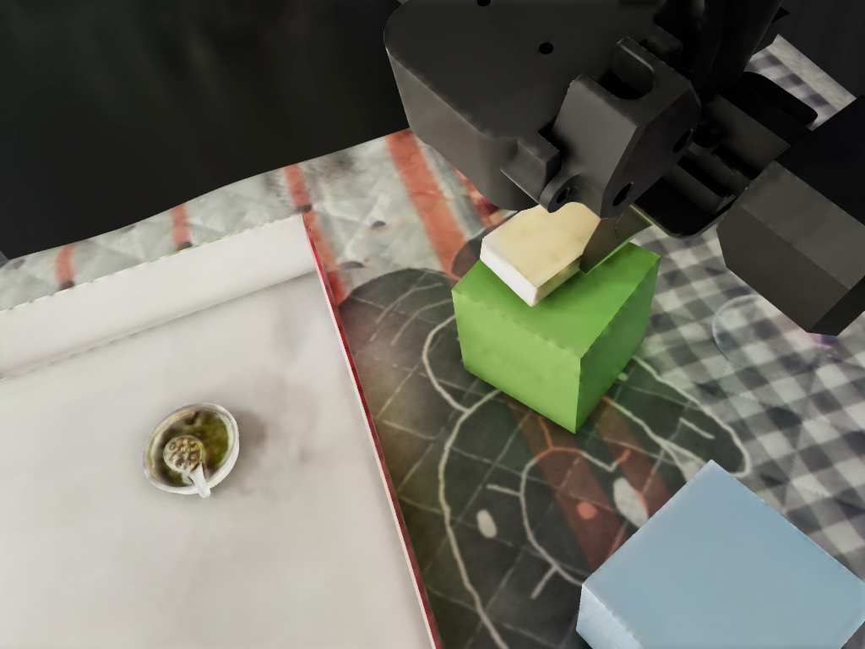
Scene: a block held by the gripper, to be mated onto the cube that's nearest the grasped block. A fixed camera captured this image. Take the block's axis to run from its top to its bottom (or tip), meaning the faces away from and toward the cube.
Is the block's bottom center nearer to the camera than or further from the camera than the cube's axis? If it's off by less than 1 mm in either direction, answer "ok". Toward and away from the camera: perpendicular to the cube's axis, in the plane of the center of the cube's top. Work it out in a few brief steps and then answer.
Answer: Bottom at (559, 242), cube at (555, 272)
Gap along the axis ≈ 5.9 mm
Pushed straight on, it lands at (559, 252)
Its miss has a component of 20.0 px further from the camera
Scale that way ≈ 1.88 px/mm
Offset = 20.0 / 1.88 = 10.6 mm
So: further
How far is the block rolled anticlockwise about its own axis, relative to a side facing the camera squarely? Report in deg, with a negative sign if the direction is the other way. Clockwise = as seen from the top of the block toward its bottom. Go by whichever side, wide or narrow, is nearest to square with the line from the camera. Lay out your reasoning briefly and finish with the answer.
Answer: Across its bottom, its midline runs from (533, 219) to (586, 266)
Square to the camera, that would run from (523, 232) to (595, 252)
So it's rolled about 31° clockwise
So: -31
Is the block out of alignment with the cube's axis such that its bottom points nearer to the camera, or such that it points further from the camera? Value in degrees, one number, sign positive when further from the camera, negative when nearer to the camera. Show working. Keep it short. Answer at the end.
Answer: Bottom at (559, 242)
10 mm back along its center line: (563, 227)
If it were straight, that would be at (559, 224)
The difference has a component of 2.0 px nearer to the camera
At about 1.88 px/mm, that's 2.0 / 1.88 = 1.1 mm
Its top leans asin(1.1 / 10) = 6° that way, so its bottom points further from the camera
So: +6
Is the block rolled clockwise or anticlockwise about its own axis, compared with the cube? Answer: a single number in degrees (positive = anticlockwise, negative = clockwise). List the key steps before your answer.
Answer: Across its bottom, its midline runs from (533, 219) to (586, 266)
Matched to the cube, that would run from (528, 223) to (590, 261)
So it's rolled about 11° clockwise
So: -11
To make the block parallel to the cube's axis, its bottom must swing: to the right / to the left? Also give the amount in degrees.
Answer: right, 9°
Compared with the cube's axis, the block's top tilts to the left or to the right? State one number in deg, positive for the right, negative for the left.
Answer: +9
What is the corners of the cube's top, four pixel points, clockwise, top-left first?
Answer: (534, 198), (662, 255), (580, 360), (450, 288)
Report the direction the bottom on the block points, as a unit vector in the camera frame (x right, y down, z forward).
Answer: [-0.03, 0.49, 0.87]
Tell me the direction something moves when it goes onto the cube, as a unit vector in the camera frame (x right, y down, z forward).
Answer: [0.13, 0.58, 0.80]
